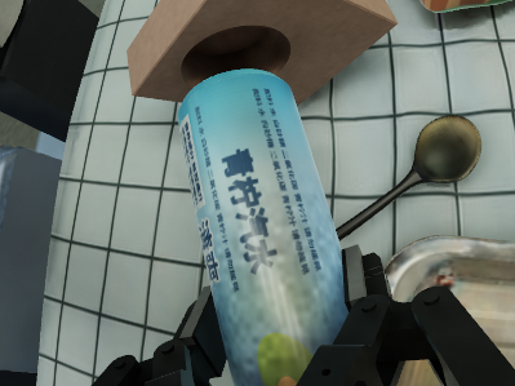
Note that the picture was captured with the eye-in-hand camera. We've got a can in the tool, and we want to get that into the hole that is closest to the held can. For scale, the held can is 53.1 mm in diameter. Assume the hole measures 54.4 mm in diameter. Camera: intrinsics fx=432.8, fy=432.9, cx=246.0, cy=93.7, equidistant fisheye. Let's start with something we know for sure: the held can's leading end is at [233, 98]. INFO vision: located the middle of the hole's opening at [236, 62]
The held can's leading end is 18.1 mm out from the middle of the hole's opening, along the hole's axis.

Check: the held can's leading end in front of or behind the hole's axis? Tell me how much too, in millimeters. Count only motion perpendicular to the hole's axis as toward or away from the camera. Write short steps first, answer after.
Leading end at [233, 98], hole at [236, 62]
Gap along the axis ≈ 18.1 mm
Pushed straight in, it lands at [224, 66]
Its miss has a component of 0.2 px away from the viewer
Scale that way ≈ 1.15 px/mm
Offset = 0.2 / 1.15 = 0.2 mm
So: 0.2 mm behind
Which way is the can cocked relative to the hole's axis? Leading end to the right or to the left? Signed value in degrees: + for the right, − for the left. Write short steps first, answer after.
Leading end at [233, 98]
50 mm back along its center line: [258, 200]
If it were straight, that would be at [260, 200]
The difference has a component of 2.0 px to the left
At about 2.43 px/mm, that's 2.0 / 2.43 = 0.8 mm
Its rear end leans asin(0.8 / 50) = 1° that way, so its leading end points to the right
So: 1
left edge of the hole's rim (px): [182, 78]
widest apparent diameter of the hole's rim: 113 px
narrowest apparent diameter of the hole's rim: 63 px
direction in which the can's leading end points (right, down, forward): [-0.23, -0.84, 0.49]
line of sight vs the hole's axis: 56 degrees
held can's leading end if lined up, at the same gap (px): [245, 94]
